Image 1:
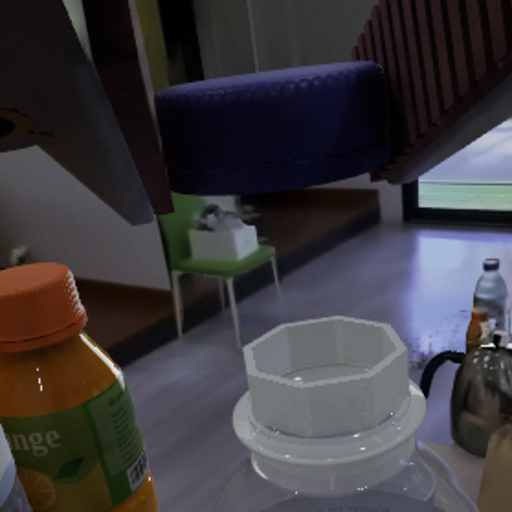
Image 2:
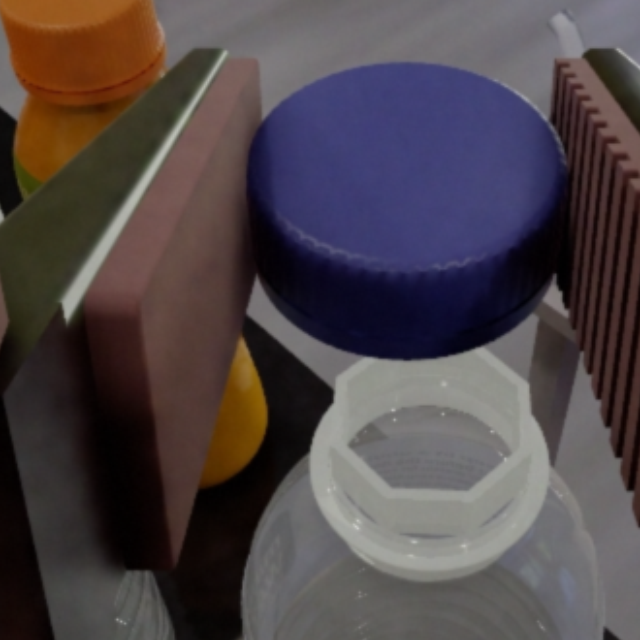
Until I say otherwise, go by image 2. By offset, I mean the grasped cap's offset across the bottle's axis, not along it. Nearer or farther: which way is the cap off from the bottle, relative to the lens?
Farther

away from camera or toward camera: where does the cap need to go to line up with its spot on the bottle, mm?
toward camera, 2.6 mm

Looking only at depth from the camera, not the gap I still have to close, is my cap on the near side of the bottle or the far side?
It's on the far side.

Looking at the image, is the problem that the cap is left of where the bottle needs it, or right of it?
It's left of it.

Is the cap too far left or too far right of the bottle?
left
